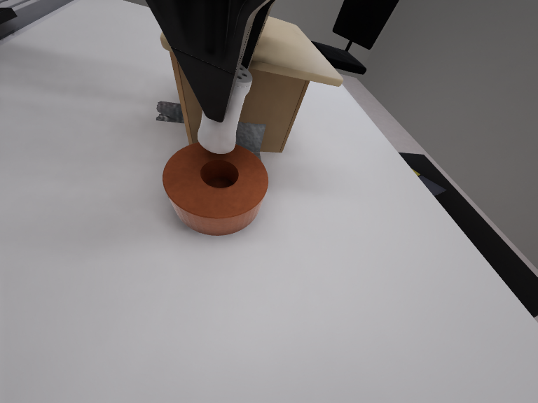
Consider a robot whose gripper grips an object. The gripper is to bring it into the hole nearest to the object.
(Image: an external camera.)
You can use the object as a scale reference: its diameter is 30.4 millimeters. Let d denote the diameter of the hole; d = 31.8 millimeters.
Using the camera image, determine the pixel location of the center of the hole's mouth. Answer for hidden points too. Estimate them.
(220, 173)
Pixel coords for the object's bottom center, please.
(216, 141)
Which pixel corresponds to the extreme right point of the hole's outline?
(238, 173)
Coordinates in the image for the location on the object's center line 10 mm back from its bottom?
(218, 132)
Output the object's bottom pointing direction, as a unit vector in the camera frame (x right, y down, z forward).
[-0.38, 0.51, 0.77]
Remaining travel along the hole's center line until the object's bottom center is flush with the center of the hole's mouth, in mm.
14.8 mm
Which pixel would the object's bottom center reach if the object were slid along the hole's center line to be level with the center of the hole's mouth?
(217, 155)
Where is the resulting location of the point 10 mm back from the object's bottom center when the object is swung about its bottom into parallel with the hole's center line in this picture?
(216, 131)
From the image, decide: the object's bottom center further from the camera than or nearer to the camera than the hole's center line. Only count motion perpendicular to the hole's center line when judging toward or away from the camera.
Further
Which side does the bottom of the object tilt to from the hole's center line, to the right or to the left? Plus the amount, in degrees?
9 degrees left
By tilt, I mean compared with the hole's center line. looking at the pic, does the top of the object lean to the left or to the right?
right
